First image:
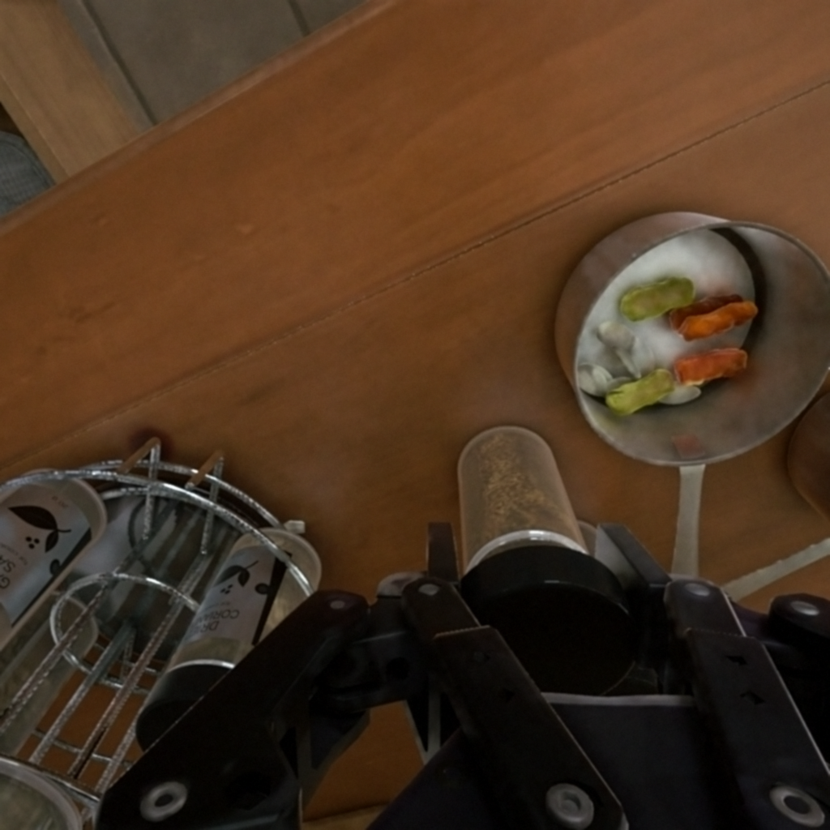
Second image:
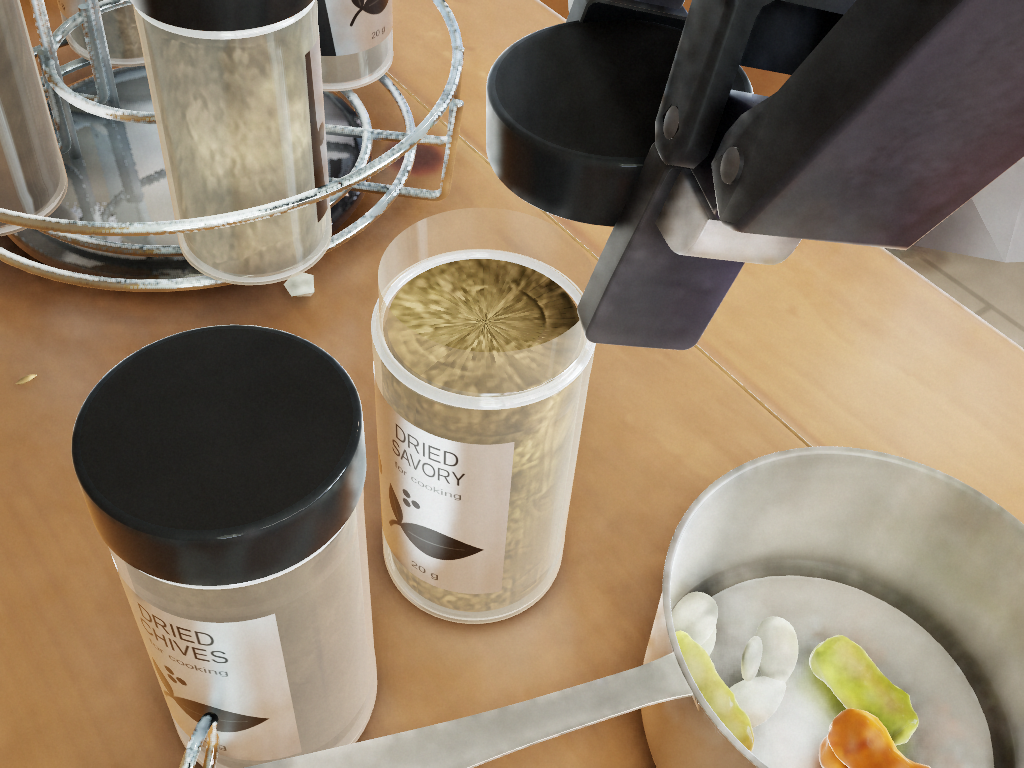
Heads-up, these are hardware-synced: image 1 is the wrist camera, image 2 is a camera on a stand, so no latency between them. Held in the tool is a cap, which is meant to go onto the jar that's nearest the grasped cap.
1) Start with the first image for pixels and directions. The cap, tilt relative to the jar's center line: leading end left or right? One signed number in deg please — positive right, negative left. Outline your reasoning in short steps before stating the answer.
Leading end at [536, 611]
10 mm back along its center line: [542, 643]
If it were straight, that would be at [542, 642]
The difference has a component of 0.6 px left
At about 4.2 px/mm, that's 0.6 / 4.2 = 0.1 mm
Its tail end leans asin(0.1 / 10) = 1° that way, so its leading end points right
Answer: 1

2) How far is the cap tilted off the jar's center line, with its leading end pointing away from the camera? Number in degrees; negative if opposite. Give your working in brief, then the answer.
If it were straight, the cap would be seen about 45° from end-on
It's seen about 48° from end-on
Its tail end leans 48 - 45 = 3° farther from the camera, so its leading end points closer to the camera
Answer: -3

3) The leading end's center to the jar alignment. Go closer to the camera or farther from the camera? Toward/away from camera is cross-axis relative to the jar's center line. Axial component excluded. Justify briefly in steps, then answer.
The first image: leading end at [536, 611], jar at [530, 587]
The second image: leading end at [613, 146], jar at [484, 317]
Let g be the gap along the axis, d the offset away from the first image's camera, and s the offset to the right in the first image
s ≈ 0.2 mm
In the first image it looks 5.9 mm out along the axis: 0.68 g + 0.73 d = 5.9
In the second image it looks 30.9 mm out along the axis: 0.73 g - 0.3 d - 0.62 s = 30.9
Solving: g = 33.1 mm, d = -22.8 mm
Answer: Farther
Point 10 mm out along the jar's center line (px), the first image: [534, 610]
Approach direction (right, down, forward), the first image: [0.04, -0.43, 0.90]
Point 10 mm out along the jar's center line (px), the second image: [486, 278]
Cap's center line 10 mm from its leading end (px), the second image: [618, 97]
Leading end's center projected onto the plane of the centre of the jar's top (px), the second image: [593, 288]
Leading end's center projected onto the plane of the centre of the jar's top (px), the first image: [519, 531]
